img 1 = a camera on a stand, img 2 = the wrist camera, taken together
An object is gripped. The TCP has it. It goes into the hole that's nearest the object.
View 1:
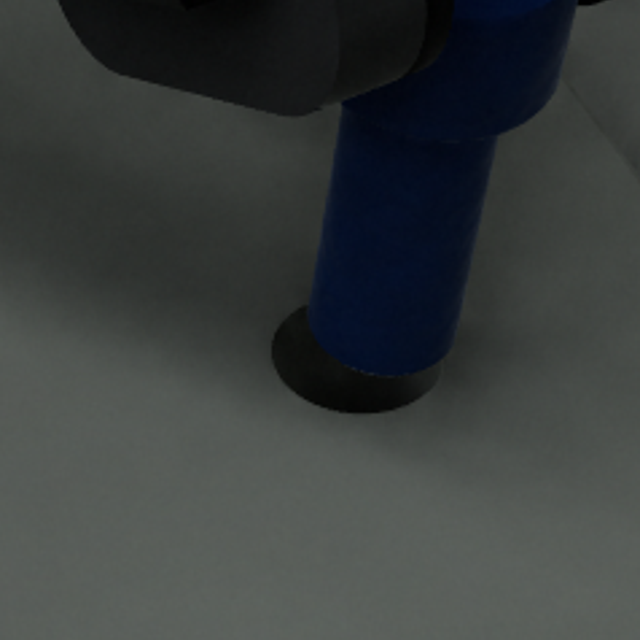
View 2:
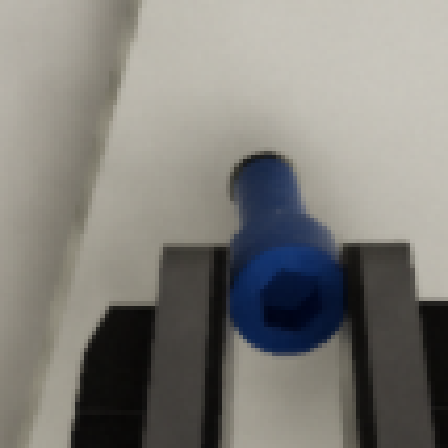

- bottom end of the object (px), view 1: (381,326)
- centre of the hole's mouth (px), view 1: (358,350)
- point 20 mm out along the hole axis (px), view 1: (375,49)
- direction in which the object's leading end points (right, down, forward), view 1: [-0.12, 0.71, 0.69]
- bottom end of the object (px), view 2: (266,186)
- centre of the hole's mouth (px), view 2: (264,185)
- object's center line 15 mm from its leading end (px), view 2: (278,245)
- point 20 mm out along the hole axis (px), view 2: (285,281)
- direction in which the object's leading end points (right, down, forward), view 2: [-0.10, -0.21, 0.97]
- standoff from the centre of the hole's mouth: 2.8 mm
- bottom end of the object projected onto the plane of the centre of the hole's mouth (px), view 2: (263,174)
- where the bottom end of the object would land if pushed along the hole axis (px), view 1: (378,365)

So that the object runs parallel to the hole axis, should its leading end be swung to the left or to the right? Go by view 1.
right

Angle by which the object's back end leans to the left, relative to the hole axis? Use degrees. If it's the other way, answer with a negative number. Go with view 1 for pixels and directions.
-5

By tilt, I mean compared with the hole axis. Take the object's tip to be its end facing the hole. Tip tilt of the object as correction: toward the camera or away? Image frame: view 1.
As correction, the tip should be tilted 4° toward the camera.

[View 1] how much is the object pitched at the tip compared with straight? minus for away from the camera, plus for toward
-4°

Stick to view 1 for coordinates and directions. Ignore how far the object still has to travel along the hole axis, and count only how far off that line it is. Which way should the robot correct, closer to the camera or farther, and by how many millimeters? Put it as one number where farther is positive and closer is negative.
+1.1 mm

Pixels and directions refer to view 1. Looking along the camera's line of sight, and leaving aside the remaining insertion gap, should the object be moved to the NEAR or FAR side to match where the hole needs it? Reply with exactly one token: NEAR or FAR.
FAR

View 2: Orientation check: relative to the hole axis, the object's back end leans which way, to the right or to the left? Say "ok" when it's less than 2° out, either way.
ok

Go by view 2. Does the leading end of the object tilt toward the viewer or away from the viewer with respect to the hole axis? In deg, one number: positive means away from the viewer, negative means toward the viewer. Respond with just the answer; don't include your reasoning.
6
